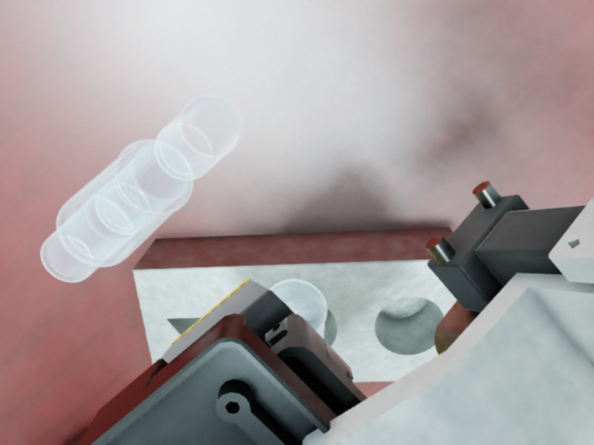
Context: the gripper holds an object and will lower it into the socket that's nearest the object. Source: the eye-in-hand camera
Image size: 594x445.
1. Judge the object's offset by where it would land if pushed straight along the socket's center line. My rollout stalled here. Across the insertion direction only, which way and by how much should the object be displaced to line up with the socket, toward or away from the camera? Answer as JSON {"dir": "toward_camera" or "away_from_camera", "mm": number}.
{"dir": "away_from_camera", "mm": 14.3}
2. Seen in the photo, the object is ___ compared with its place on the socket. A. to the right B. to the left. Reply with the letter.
B
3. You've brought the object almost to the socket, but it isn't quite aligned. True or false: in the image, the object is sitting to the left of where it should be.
True
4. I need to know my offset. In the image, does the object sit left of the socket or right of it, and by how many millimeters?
Left of it, 4.8 mm
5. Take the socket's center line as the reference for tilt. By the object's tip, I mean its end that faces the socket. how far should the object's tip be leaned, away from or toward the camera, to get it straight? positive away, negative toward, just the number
-8°
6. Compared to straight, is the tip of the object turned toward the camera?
No
